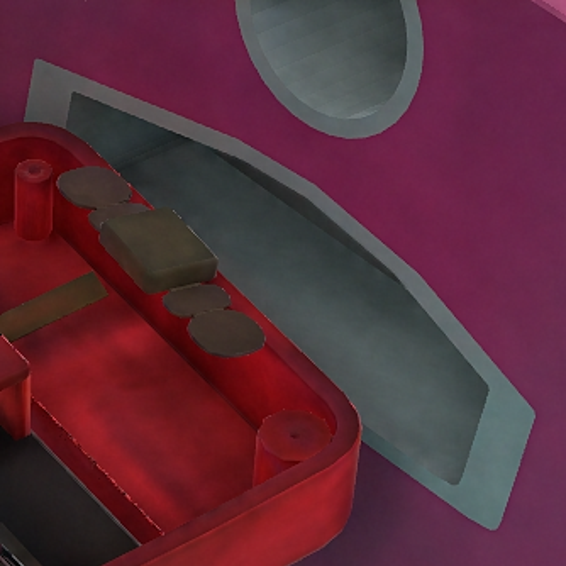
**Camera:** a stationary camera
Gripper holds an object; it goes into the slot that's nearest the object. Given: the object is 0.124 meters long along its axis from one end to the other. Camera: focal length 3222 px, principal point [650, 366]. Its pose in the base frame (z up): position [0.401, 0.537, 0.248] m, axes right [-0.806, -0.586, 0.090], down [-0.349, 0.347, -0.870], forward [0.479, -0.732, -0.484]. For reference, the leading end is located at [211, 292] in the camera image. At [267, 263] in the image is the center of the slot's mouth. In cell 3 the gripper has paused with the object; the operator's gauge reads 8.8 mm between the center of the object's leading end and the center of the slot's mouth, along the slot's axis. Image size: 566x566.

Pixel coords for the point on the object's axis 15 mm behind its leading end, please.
[95, 345]

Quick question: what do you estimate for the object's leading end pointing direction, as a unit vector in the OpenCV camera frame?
[0.74, -0.39, 0.55]

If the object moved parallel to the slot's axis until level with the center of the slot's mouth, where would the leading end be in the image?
[265, 265]

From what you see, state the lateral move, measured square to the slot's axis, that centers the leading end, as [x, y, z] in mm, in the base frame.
[-0.2, 0.0, 0.4]

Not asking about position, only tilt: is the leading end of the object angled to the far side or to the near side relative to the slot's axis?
near side

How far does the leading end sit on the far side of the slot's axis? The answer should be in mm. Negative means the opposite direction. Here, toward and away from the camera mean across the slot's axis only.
0.4

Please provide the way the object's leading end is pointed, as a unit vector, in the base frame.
[-0.20, -0.97, 0.14]
